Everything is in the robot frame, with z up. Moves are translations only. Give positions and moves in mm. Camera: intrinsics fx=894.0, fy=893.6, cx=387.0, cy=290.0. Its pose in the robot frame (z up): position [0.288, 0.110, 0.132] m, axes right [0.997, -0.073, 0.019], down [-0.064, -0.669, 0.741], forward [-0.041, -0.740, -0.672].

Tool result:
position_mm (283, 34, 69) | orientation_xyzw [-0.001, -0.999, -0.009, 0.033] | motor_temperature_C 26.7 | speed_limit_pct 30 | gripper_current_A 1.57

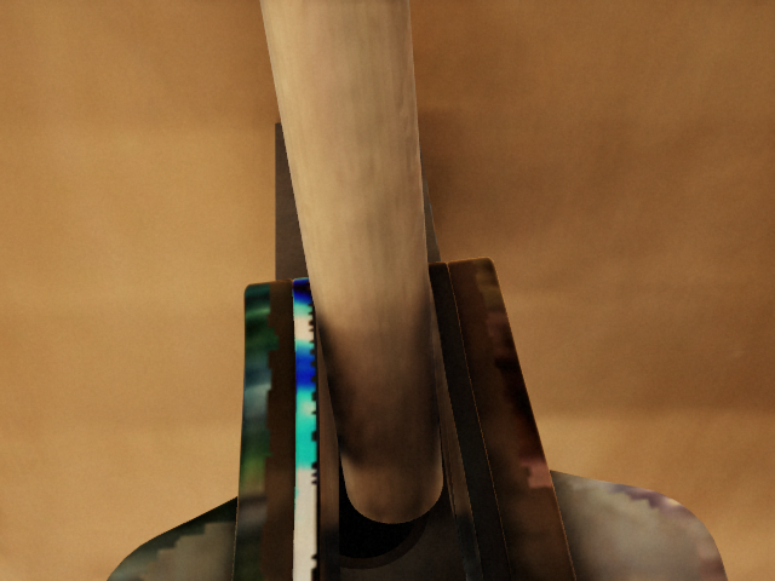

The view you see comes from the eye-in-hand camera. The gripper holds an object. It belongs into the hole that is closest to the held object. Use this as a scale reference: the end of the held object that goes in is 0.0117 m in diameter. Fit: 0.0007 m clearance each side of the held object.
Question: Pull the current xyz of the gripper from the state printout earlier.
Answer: (283, 34, 69)

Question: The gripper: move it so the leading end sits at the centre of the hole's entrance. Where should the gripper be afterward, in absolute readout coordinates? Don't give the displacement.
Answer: (279, 33, 71)

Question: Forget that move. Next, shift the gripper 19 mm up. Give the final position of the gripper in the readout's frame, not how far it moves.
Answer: (283, 34, 88)
